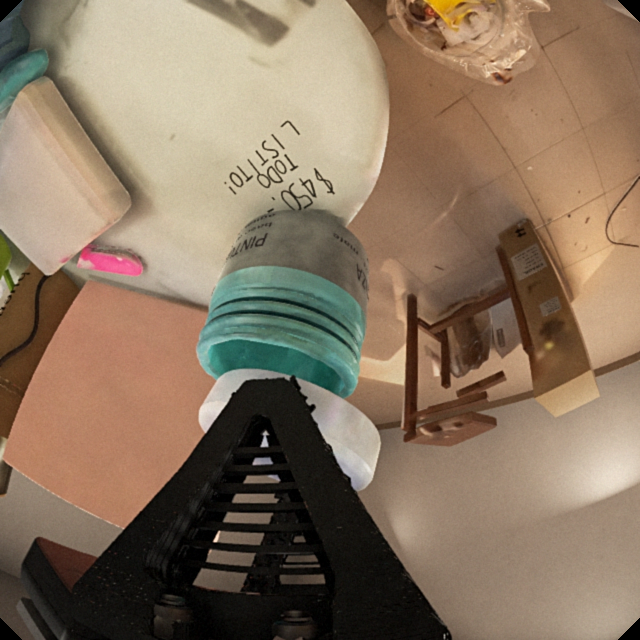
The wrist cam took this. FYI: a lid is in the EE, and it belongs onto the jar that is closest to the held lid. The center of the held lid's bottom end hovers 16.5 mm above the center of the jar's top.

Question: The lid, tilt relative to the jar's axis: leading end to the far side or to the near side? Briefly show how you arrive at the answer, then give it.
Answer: If it were straight, the lid would be seen about 77° from end-on
It's seen about 67° from end-on
Its tail end leans 77 - 67 = 10° to the near side, so its leading end points to the far side
Final answer: far side

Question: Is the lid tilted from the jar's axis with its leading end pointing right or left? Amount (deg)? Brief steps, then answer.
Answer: Leading end at (294, 424)
10 mm back along its center line: (285, 446)
If it were straight, that would be at (289, 448)
The difference has a component of 5.4 px left
At about 2.63 px/mm, that's 5.4 / 2.63 = 2.1 mm
Its tail end leans asin(2.1 / 10) = 12° that way, so its leading end points right
Final answer: right, 12°

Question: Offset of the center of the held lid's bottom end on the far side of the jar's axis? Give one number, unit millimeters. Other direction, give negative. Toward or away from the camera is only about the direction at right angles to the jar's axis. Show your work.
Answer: Leading end at (294, 424), jar at (273, 379)
Gap along the axis ≈ 16.5 mm
Pushed straight on, it lands at (300, 386)
Its miss has a component of 2.0 px to the far side
Scale that way ≈ 0.86 px/mm
Offset = 2.0 / 0.86 = 2.3 mm
Final answer: 2.3

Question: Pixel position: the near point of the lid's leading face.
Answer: (311, 382)

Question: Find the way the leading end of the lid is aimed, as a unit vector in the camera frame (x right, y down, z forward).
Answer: [0.30, -0.66, 0.69]

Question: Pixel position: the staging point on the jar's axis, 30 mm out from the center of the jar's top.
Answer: (258, 450)
